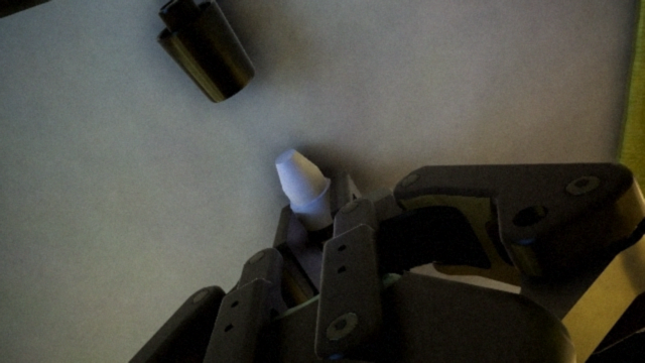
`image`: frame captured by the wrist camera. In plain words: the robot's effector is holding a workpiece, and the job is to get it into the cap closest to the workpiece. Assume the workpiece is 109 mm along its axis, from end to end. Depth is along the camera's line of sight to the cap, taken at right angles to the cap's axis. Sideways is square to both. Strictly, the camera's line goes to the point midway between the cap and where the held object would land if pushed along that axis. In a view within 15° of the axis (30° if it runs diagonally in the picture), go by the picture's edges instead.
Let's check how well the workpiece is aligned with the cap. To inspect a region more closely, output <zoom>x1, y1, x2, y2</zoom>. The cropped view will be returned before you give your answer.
<zoom>180, 50, 460, 330</zoom>
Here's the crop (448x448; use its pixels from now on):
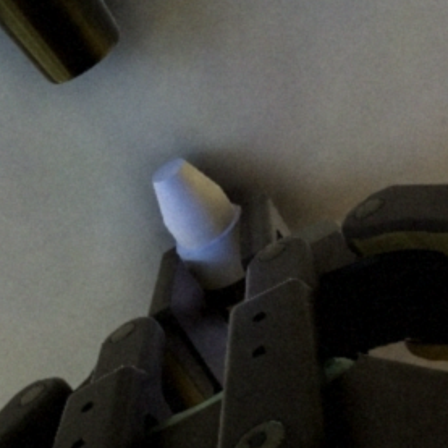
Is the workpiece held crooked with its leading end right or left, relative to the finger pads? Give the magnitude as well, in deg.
0°
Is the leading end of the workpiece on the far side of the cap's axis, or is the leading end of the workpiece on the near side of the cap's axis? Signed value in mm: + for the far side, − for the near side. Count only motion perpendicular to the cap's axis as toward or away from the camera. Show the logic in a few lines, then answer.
Leading end at (168, 170), cap at (84, 56)
Gap along the axis ≈ 31.2 mm
Pushed straight in, it lands at (81, 52)
Its miss has a component of 5.1 px to the far side
Scale that way ≈ 1.6 px/mm
Offset = 5.1 / 1.6 = 3.2 mm
Final answer: 3.2
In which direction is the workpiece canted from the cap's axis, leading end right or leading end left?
Right
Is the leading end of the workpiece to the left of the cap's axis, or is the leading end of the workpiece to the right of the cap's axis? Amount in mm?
0.0 mm
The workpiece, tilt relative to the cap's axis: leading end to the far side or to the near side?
Far side
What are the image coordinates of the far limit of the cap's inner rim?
(77, 46)
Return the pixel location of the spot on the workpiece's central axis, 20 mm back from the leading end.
(216, 239)
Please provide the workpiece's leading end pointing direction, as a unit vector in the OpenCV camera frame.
[-0.50, -0.75, -0.43]
